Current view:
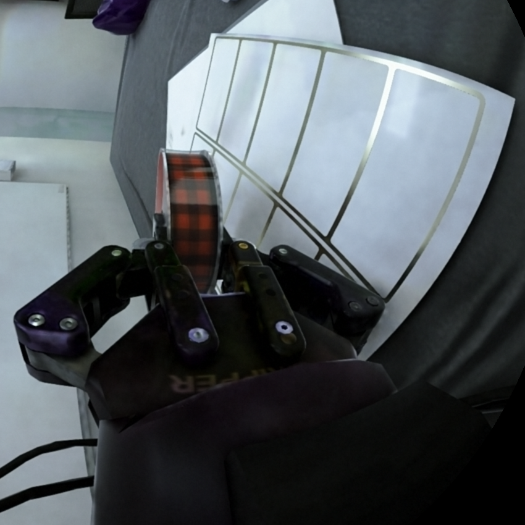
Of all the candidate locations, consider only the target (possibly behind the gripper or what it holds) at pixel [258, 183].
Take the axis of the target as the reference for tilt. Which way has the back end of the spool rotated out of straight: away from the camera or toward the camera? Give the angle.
Away from the camera, 14.9°
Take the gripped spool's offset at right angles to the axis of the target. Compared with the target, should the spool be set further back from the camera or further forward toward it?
Further back
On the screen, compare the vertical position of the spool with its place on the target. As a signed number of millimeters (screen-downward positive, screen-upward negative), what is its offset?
+32 mm
